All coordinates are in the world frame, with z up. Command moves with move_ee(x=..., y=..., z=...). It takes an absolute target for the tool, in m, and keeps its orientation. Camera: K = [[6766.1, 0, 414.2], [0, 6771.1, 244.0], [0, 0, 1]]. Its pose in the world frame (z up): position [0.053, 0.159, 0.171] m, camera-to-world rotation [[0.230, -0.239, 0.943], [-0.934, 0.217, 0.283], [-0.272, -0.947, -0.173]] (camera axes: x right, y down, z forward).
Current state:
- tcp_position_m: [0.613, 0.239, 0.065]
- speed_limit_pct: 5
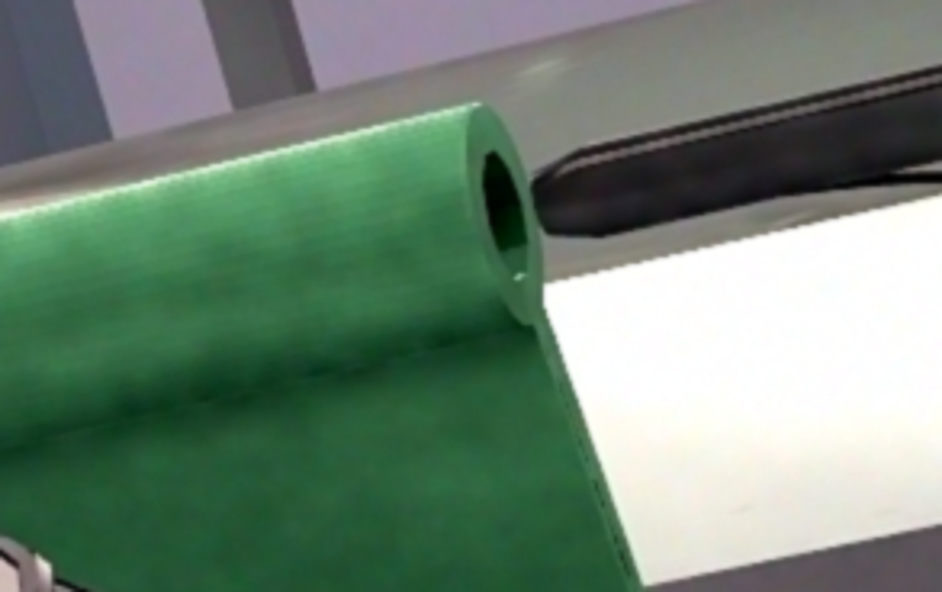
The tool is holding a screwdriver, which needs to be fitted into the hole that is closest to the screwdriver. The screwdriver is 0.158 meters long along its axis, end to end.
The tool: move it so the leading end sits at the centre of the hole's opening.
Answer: move_ee(x=0.616, y=0.243, z=0.064)
